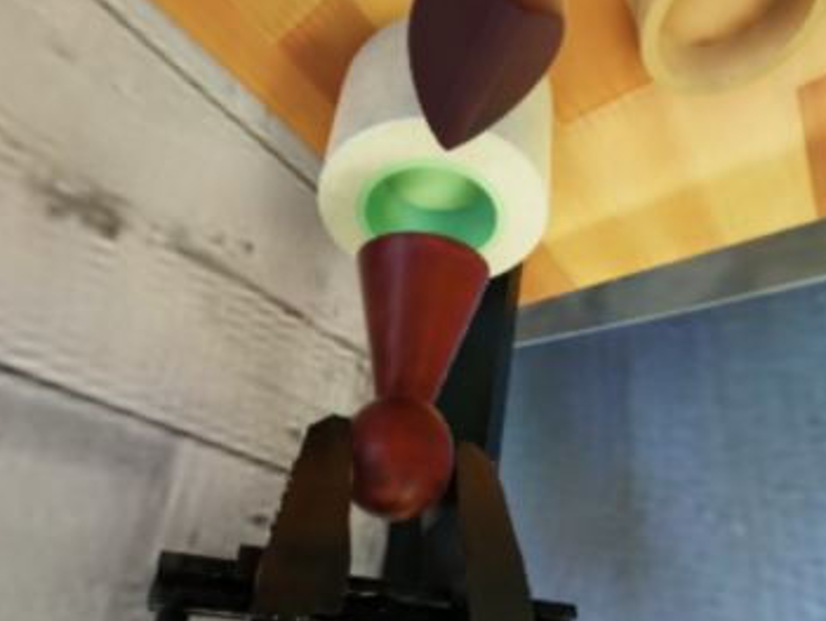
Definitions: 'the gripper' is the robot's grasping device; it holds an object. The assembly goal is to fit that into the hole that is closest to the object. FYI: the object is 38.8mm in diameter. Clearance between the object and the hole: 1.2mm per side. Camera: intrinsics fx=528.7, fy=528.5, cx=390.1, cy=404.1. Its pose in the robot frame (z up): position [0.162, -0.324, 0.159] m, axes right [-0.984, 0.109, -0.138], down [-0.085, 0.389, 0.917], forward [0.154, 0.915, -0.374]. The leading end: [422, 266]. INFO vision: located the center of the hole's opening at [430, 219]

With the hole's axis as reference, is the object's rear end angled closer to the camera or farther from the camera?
farther
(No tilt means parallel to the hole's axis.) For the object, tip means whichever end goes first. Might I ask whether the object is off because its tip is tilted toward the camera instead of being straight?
Yes
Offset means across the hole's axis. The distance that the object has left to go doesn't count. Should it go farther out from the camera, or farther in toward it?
Farther out from the camera, 4 mm.
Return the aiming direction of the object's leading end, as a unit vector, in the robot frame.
[-0.03, -0.16, -0.99]
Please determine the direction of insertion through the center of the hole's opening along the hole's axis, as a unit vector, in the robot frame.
[0.00, 0.00, -1.00]
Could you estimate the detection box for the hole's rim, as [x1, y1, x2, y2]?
[364, 166, 497, 261]
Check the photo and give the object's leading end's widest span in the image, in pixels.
135
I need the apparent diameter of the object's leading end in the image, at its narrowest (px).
65
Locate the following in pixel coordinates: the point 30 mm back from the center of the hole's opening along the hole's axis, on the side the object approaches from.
[418, 300]
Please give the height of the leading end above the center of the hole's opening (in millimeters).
21
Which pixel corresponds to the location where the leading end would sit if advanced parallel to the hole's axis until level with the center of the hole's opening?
[430, 209]
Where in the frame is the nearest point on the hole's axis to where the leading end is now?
[422, 275]
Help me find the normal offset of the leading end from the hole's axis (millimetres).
4
